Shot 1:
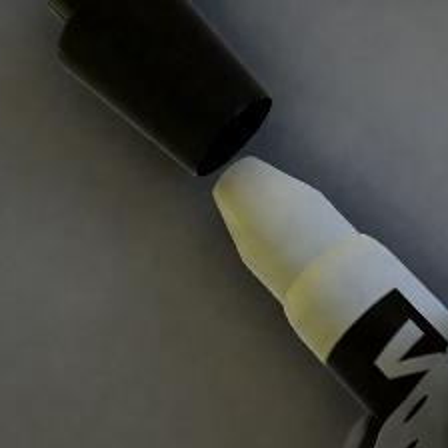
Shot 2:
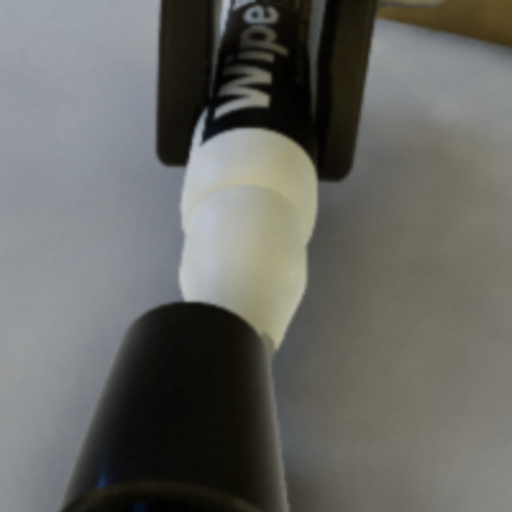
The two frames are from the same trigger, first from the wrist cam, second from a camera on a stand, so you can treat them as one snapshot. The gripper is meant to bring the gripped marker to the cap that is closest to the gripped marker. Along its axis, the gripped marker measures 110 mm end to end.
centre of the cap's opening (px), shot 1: (232, 135)
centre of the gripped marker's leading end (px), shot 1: (235, 177)
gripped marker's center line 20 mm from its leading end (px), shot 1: (330, 279)
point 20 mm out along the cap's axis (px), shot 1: (337, 237)
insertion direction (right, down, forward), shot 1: [-0.72, -0.70, -0.05]
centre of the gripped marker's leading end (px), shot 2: (237, 348)
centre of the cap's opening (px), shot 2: (193, 363)
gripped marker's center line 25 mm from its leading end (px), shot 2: (249, 199)
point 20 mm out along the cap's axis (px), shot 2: (209, 254)
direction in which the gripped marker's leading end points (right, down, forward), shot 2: [0.05, 0.79, -0.61]
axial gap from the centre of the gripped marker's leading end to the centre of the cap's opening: 3.8 mm
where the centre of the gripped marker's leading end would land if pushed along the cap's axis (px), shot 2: (235, 372)
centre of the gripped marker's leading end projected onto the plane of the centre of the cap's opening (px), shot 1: (215, 158)
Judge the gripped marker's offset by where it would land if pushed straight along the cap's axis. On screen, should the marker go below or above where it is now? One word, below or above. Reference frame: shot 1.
above
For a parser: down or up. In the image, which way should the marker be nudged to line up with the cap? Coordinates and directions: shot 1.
up
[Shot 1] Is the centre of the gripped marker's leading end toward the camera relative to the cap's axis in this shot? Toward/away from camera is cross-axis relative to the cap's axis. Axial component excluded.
no
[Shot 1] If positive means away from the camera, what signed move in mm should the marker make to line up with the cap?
-1.8 mm
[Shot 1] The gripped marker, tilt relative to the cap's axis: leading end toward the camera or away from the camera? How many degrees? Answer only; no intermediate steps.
away, 10 degrees
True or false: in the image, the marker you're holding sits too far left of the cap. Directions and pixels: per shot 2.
False
